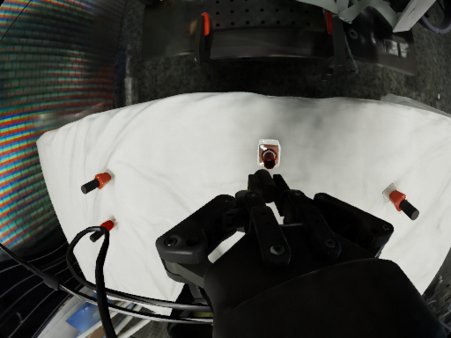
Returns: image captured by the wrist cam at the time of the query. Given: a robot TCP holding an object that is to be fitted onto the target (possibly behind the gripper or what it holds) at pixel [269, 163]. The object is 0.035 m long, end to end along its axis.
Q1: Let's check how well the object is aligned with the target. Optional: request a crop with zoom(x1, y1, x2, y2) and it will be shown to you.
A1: zoom(210, 120, 310, 220)
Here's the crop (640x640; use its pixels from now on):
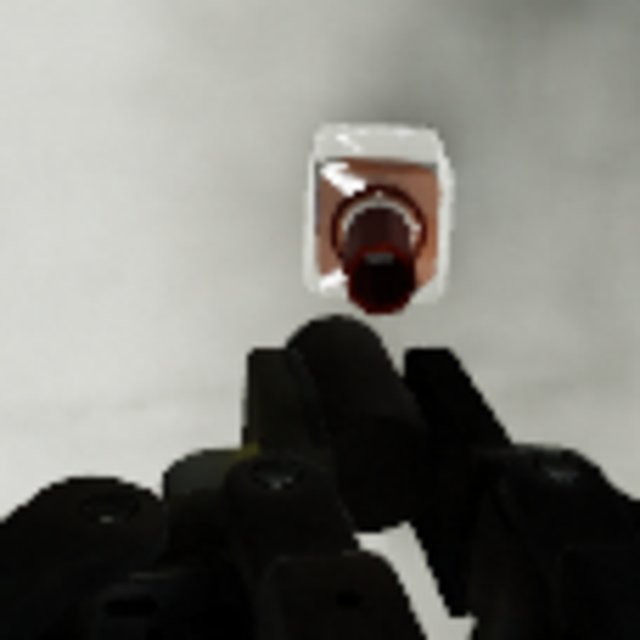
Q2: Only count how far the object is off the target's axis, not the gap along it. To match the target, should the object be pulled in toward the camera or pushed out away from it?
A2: Pulled in
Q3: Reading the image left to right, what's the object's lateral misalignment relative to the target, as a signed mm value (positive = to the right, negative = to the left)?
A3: -7 mm
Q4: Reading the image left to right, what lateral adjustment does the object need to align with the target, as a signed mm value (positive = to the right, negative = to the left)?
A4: +7 mm
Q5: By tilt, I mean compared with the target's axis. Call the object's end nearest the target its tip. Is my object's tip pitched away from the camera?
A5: No.
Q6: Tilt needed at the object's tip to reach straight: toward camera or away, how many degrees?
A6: Away, 4°
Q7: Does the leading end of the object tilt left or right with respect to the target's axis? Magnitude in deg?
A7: 11° left
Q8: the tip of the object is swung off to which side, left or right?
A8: left
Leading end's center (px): [332, 366]
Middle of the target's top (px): [380, 280]
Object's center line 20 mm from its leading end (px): [356, 425]
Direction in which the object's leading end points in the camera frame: [0.01, -0.36, 0.93]
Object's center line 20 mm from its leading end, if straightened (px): [328, 417]
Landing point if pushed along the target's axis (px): [335, 326]
